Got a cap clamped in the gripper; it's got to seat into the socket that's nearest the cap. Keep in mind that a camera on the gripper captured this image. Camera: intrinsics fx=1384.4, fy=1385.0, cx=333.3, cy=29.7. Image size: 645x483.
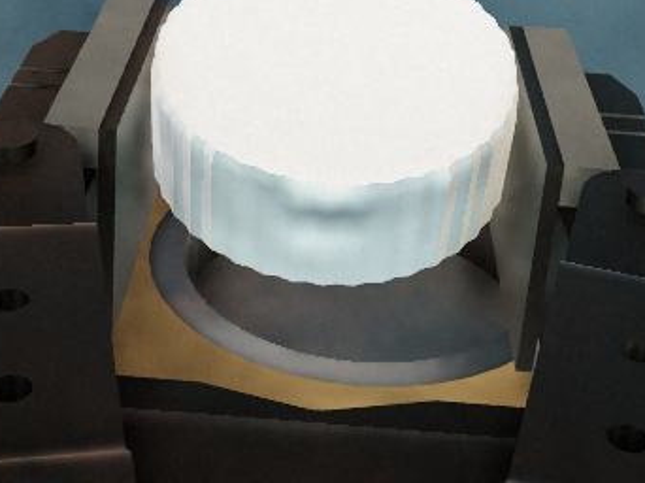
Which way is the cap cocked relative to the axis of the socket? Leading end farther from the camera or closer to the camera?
Farther

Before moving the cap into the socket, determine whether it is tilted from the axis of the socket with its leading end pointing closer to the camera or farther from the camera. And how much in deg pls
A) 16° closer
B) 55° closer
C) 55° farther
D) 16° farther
D

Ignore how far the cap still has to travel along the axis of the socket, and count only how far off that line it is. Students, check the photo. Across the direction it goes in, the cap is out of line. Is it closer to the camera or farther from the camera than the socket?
Closer

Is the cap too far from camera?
No

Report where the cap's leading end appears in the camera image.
x=329, y=152

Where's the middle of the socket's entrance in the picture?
x=359, y=256

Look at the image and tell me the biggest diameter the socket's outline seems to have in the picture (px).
352 px

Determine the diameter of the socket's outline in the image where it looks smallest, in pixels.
188 px

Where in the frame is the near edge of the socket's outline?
x=353, y=361

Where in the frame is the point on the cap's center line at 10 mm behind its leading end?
x=335, y=83

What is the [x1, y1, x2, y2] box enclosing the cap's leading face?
[153, 41, 505, 287]

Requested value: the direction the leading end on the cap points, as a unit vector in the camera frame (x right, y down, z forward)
[-0.06, 0.78, 0.62]

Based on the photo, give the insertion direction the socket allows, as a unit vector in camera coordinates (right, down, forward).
[-0.07, 0.92, 0.38]

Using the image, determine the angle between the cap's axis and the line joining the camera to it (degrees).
47°

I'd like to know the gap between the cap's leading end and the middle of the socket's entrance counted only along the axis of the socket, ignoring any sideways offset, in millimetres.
18 mm

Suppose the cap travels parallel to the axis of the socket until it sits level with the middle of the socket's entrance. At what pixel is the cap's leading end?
x=317, y=293

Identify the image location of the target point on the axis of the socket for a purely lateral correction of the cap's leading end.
x=372, y=120
